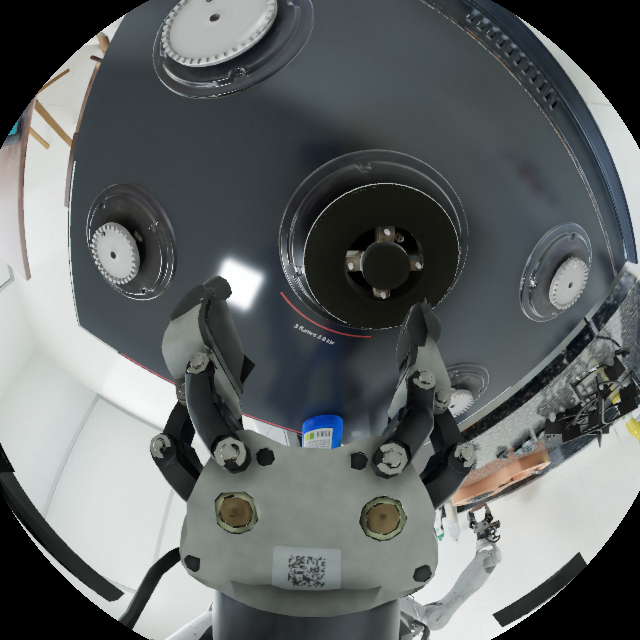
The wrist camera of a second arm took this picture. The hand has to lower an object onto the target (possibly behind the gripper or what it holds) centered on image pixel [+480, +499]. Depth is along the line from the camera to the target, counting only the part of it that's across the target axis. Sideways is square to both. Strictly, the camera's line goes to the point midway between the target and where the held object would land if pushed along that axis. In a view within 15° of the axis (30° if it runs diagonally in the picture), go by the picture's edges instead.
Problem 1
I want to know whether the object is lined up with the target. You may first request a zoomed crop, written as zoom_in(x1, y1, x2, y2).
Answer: zoom_in(420, 450, 520, 550)
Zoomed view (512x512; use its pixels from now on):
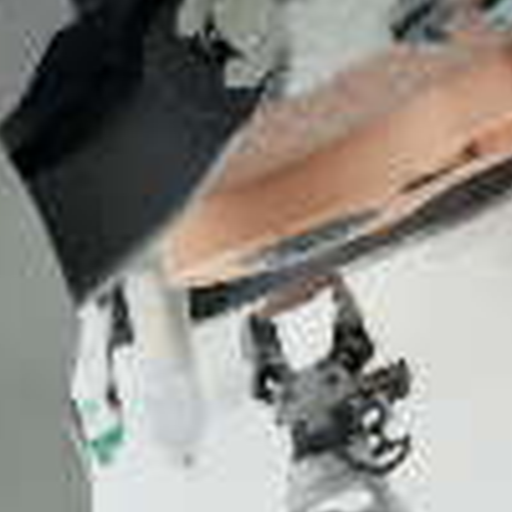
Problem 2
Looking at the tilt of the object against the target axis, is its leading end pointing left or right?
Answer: left
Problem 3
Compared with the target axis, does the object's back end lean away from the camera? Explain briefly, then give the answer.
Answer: If it were straight, the object would be seen about 86° from end-on
It's seen about 105° from end-on
Its back end leans 105 - 86 = 19° away from the camera, so its leading end points towards the camera
Answer: yes
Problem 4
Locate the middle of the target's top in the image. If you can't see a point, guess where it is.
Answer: (308,255)
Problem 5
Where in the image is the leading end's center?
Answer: (296,293)
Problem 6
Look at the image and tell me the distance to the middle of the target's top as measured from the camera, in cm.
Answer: 124.8 cm
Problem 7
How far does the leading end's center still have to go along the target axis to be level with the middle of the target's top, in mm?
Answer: Can't tell exactly at this size: probably 12 to 138 mm. A closer look would settle it.
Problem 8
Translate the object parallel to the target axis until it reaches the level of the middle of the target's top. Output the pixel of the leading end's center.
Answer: (289,262)
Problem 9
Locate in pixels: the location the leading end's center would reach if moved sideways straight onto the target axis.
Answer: (315,287)
